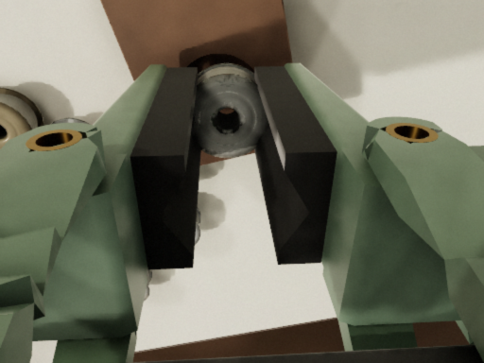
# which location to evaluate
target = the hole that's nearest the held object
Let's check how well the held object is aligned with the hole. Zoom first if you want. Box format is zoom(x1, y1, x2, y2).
zoom(140, 10, 320, 190)
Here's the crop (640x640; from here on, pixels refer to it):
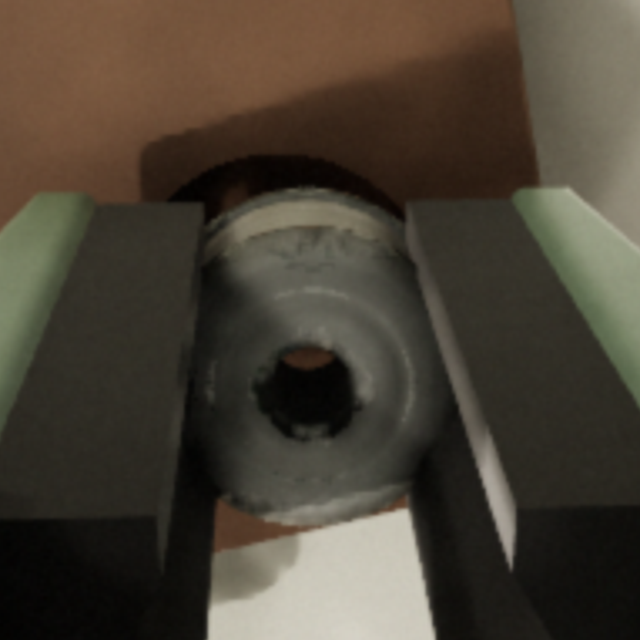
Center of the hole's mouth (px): (281, 307)
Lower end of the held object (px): (307, 331)
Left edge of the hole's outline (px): (128, 318)
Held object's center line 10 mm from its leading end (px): (310, 379)
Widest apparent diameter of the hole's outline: 305 px
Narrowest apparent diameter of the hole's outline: 288 px
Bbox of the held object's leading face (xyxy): [162, 185, 448, 462]
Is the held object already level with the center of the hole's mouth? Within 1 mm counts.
No
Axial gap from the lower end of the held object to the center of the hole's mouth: 6.3 mm
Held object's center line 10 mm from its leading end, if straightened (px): (312, 390)
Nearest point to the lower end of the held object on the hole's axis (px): (282, 340)
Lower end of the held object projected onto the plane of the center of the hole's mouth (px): (304, 298)
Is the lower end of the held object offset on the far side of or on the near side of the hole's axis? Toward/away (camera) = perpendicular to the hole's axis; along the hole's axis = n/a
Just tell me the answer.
Near side
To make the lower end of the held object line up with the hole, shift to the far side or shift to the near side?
Far side
